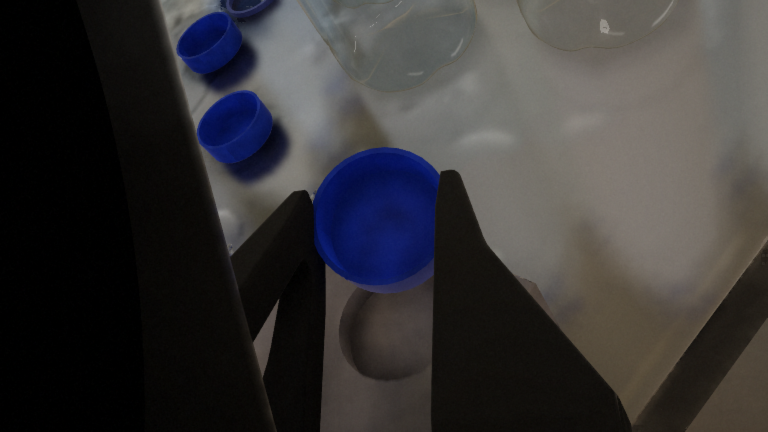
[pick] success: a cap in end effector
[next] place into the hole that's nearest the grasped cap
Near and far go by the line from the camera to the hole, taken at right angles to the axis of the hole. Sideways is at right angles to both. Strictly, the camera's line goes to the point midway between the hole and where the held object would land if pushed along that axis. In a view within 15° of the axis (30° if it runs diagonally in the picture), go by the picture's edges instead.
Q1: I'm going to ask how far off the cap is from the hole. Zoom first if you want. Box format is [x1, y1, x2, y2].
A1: [200, 42, 590, 432]
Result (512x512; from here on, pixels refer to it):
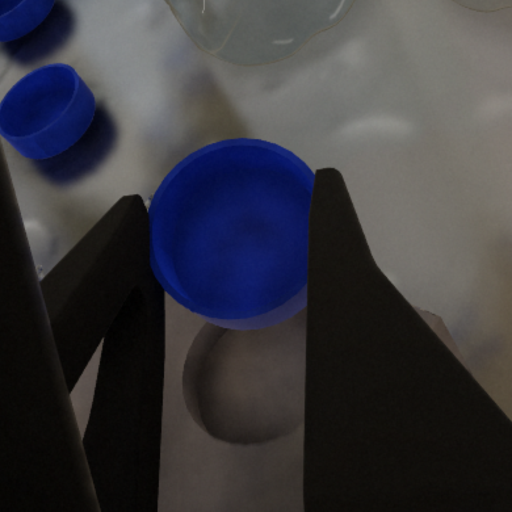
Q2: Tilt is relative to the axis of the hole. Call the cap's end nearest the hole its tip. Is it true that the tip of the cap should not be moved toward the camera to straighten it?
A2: No
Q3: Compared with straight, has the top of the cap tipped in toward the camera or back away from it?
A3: It has tipped 22 degrees in toward the camera.
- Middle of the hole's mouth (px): (258, 362)
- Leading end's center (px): (250, 245)
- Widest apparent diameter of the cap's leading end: 175 px
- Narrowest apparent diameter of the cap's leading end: 163 px
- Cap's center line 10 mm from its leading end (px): (236, 228)
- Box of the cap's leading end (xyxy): [166, 163, 337, 332]
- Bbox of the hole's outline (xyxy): [181, 287, 340, 444]
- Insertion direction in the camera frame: [0.42, 0.54, 0.73]
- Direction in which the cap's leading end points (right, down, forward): [0.22, 0.29, 0.93]
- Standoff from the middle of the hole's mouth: 26 mm
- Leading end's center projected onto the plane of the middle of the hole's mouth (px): (308, 320)
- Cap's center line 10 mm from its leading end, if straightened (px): (224, 212)
